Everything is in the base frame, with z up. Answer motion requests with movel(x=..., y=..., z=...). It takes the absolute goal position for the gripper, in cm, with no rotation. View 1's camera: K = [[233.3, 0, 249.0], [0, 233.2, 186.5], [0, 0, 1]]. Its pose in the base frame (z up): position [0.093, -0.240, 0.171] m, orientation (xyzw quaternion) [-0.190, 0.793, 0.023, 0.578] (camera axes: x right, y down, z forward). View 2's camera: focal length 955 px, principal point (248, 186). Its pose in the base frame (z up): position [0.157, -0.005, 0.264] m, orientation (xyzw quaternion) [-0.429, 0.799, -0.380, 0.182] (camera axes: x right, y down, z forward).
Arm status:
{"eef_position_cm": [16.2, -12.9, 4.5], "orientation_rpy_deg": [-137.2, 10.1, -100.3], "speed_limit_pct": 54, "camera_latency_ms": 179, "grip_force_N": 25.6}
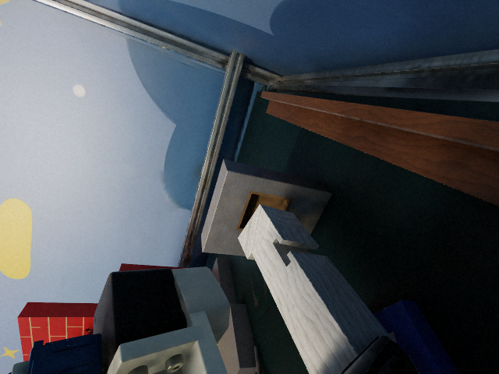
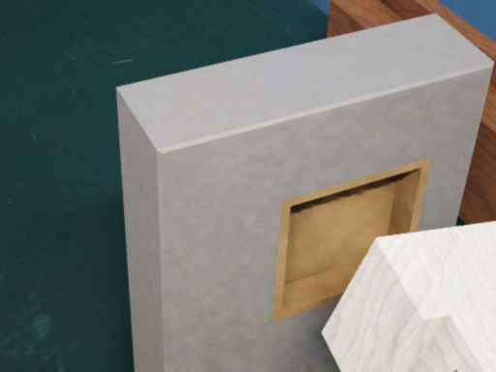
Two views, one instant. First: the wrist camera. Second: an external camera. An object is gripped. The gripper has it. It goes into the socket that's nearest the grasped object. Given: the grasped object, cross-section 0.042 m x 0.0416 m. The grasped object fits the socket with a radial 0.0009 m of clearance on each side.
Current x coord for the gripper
16.2 cm

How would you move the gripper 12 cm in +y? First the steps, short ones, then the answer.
Now at [16.2, -12.9, 4.5]
Move by [0.0, 12.0, 0.0]
x: 16.2 + 0.0 = 16.2
y: -12.9 + 12.0 = -0.9
z: 4.5 + 0.0 = 4.5
Answer: movel(x=16.2, y=-0.9, z=4.5)

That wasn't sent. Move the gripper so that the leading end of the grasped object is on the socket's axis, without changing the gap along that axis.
movel(x=16.3, y=-12.6, z=3.8)
